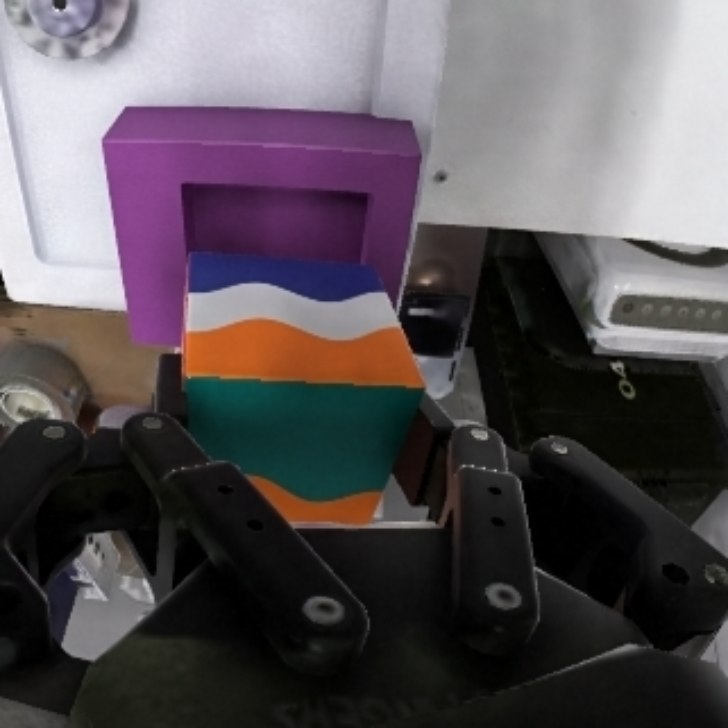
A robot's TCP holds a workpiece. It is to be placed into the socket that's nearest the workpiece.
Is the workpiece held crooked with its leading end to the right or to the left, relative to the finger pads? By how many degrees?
Right, 1.2°

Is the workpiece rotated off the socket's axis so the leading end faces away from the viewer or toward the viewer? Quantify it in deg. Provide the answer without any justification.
Away, 6.6°

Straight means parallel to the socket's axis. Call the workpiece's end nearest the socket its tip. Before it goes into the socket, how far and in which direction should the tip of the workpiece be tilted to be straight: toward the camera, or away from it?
6.6° toward the camera

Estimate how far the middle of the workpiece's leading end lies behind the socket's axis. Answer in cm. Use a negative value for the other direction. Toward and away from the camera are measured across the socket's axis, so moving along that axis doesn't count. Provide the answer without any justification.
0.68

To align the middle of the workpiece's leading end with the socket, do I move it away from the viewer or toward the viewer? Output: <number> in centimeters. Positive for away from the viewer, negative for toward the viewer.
-0.68

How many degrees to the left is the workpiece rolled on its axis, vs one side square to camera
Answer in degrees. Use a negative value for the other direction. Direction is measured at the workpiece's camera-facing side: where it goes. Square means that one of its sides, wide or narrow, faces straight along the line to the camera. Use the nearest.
-14.9

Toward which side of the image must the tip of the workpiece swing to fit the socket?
Right

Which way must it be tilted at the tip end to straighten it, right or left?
right

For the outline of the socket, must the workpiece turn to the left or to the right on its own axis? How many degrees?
Left, 6.4°

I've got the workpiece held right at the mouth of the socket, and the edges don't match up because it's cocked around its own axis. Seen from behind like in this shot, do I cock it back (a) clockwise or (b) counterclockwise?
b
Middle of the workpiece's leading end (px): (271, 333)
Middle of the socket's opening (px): (274, 265)
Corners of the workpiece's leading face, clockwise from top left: (188, 249), (375, 263), (338, 403), (178, 394)
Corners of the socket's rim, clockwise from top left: (180, 182), (374, 193), (354, 339), (191, 326)
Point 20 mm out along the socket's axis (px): (269, 302)
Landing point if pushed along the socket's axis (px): (277, 282)
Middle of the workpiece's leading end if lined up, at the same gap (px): (267, 316)
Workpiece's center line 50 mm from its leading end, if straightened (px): (253, 459)
